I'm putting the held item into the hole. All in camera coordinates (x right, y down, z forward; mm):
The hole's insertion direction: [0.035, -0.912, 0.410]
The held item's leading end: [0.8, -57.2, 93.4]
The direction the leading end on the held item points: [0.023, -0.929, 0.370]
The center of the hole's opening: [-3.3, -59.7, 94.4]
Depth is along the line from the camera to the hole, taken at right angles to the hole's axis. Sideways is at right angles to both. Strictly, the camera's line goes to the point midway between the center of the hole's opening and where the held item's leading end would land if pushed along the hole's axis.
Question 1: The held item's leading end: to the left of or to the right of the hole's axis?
right

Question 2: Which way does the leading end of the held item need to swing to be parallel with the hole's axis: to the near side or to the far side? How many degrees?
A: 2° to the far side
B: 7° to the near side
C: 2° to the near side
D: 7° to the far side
A

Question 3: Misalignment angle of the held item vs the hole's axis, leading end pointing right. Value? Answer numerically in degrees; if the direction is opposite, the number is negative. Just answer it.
-1
